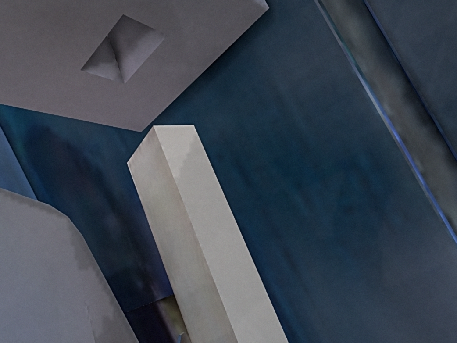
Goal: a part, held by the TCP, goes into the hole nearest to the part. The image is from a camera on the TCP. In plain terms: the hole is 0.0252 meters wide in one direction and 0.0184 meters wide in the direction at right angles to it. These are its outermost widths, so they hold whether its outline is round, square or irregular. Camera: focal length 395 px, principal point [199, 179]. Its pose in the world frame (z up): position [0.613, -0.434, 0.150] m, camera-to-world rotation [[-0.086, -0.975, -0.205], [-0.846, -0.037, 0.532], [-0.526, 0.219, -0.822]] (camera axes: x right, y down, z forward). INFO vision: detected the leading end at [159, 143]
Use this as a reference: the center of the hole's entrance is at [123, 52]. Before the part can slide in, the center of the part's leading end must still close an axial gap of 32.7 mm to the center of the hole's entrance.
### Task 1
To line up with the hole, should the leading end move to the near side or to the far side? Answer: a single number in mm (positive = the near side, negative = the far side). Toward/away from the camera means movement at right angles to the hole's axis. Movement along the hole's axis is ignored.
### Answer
+7.0
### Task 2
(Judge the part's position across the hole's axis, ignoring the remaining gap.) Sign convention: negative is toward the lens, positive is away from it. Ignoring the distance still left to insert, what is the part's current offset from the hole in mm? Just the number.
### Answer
7.0
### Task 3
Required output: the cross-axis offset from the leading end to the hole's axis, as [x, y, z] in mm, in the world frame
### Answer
[3.8, -2.5, 5.4]
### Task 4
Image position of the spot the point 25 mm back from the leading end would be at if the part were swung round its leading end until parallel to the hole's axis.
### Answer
[185, 214]
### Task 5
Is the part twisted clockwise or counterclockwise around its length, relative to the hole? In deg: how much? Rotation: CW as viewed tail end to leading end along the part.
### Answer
15° counterclockwise
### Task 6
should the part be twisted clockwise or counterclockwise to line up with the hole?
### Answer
clockwise
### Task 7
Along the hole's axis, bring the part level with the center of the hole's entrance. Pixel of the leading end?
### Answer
[130, 65]
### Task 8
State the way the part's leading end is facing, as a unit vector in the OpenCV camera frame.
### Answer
[-0.36, -0.86, 0.35]
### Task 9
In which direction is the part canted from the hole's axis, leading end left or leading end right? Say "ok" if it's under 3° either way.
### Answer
ok
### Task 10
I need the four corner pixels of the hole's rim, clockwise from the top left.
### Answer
[123, 14], [167, 35], [124, 83], [80, 70]
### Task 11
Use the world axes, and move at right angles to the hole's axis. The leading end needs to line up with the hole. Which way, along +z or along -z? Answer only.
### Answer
+z
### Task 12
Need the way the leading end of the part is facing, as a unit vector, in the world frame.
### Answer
[0.80, 0.53, -0.29]
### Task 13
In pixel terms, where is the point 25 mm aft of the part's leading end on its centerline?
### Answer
[187, 214]
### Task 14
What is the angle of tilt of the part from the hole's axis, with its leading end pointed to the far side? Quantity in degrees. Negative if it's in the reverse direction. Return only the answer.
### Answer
-1
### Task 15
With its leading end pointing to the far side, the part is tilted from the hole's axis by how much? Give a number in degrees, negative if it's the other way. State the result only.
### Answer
-1
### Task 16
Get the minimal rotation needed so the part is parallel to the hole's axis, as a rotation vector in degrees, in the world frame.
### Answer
[-1, 1, 0]
